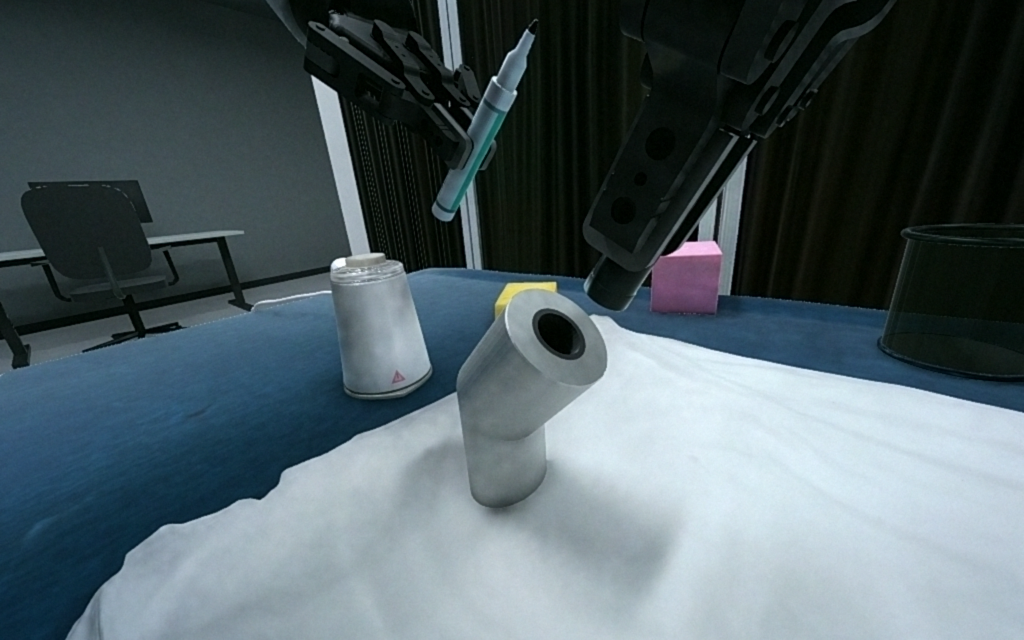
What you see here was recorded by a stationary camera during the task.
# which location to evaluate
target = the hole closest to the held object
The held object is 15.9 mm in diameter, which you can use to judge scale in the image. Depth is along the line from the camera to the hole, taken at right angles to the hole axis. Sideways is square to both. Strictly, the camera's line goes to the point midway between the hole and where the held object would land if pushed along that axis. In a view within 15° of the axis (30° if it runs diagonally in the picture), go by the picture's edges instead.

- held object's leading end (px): (605, 295)
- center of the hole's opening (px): (559, 333)
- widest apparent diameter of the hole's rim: 50 px
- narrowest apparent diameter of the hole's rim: 31 px
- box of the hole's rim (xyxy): [537, 313, 580, 354]
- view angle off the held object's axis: 63.1 degrees
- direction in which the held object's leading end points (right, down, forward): [-0.33, 0.73, 0.60]
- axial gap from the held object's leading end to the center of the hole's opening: 25.5 mm
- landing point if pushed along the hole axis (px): (563, 338)
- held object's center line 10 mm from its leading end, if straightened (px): (624, 275)

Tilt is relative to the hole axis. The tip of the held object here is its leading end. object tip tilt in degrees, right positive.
11.0

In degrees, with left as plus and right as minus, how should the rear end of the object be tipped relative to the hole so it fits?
-11.0°

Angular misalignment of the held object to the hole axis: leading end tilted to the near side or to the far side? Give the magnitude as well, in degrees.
near side, 2.6 degrees

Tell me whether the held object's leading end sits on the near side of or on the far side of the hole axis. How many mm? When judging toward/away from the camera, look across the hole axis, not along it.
near side, 0.5 mm
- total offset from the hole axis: 2.5 mm
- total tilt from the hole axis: 11.3 degrees
